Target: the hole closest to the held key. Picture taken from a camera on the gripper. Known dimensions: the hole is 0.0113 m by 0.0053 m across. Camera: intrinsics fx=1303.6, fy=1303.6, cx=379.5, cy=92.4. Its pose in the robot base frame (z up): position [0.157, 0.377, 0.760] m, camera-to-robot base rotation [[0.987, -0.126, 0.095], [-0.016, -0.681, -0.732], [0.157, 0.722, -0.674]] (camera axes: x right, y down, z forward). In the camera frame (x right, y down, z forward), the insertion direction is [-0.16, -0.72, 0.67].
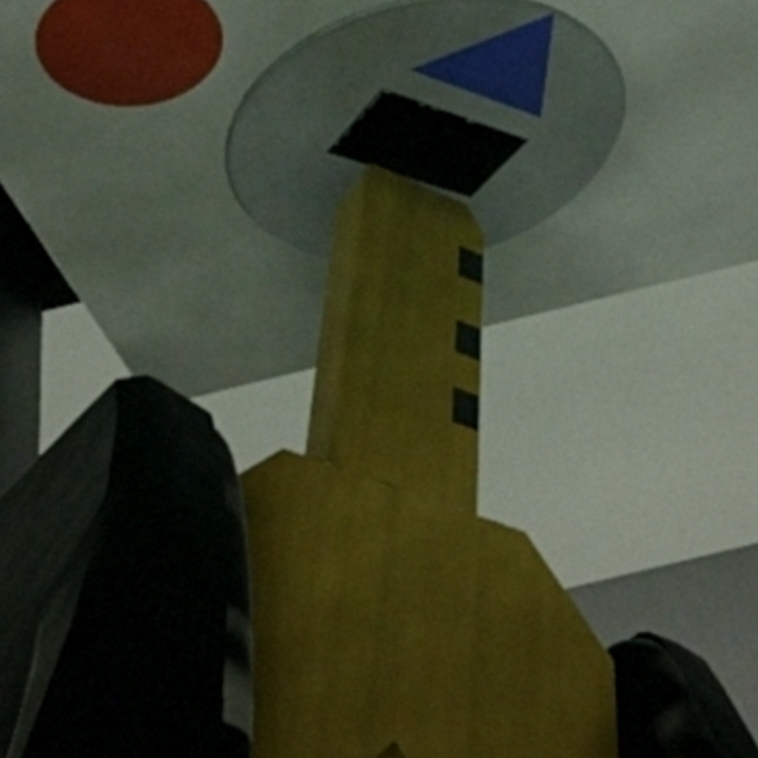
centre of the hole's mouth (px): [428, 145]
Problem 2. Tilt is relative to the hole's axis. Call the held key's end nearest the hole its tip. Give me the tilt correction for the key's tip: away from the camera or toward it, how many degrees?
Toward the camera, 4°
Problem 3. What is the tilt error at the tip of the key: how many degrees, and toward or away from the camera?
4° away from the camera
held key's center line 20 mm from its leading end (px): [393, 443]
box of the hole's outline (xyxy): [338, 96, 516, 190]
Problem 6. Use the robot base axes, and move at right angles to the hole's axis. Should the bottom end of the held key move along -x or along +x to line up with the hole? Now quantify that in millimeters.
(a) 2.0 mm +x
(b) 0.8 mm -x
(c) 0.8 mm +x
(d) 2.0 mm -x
a
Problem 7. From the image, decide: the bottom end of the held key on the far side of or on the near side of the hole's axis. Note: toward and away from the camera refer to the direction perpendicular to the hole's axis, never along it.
near side
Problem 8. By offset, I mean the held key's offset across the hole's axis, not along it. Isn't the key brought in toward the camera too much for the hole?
Yes
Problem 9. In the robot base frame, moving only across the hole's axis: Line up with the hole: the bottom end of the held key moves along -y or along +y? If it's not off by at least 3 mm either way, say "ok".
ok
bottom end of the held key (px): [413, 189]
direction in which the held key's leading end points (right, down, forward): [0.08, -0.71, 0.70]
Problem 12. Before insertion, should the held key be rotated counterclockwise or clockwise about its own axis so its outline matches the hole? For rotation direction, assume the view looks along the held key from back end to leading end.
clockwise
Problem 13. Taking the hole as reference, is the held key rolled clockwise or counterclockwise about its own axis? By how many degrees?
counterclockwise, 5°
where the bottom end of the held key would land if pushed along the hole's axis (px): [402, 143]
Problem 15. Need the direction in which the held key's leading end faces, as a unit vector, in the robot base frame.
[0.23, -0.03, -0.97]
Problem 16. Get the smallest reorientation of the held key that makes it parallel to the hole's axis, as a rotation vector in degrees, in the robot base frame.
[2, 13, 0]
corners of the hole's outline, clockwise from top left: [384, 96], [516, 142], [468, 190], [338, 148]
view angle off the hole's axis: 50°
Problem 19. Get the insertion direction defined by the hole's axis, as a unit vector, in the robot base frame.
[0.00, 0.00, -1.00]
